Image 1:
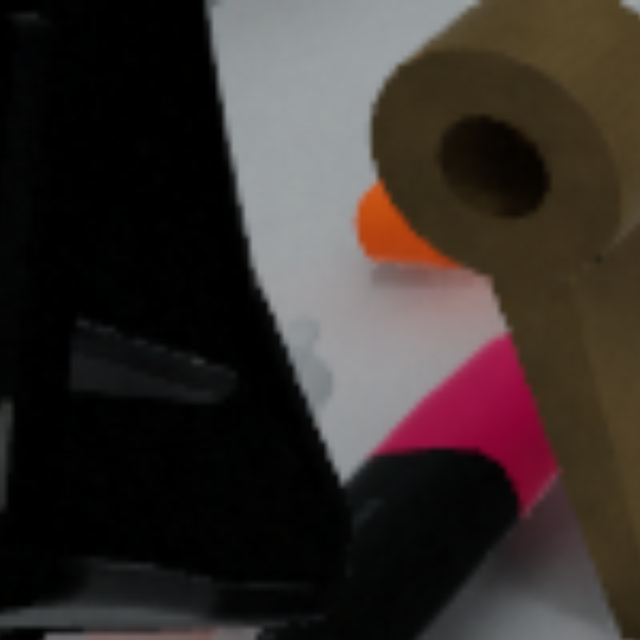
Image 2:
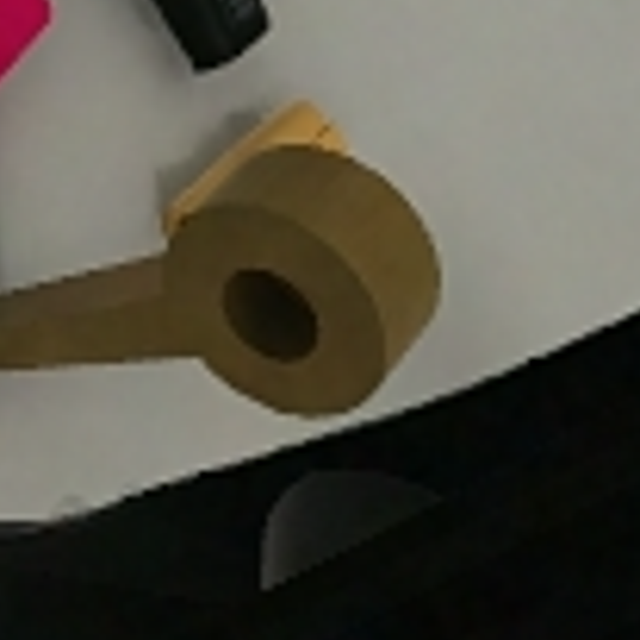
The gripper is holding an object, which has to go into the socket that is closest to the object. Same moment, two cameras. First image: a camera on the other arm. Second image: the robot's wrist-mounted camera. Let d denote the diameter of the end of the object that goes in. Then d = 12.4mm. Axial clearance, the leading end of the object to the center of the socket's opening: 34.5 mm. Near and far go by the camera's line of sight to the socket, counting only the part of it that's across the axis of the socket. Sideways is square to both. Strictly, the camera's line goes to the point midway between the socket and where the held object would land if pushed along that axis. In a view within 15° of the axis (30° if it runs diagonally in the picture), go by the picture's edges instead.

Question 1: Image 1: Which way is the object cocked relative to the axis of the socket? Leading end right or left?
left
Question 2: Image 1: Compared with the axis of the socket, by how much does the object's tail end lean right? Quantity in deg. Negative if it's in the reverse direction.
+16.5
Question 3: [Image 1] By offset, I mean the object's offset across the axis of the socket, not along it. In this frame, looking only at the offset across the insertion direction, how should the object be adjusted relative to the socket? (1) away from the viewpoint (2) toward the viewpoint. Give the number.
1
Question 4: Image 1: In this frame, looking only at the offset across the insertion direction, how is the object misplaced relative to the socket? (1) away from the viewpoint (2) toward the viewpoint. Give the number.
2
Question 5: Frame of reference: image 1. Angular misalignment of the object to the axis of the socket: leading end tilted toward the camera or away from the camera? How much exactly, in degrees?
toward, 2.9 degrees
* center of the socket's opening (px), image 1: (493, 168)
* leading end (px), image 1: (309, 319)
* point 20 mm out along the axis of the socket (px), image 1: (386, 264)
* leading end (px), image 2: (145, 485)
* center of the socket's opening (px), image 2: (269, 316)
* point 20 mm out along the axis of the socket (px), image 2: (189, 405)
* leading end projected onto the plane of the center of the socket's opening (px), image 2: (288, 322)
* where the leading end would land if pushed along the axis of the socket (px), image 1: (496, 149)
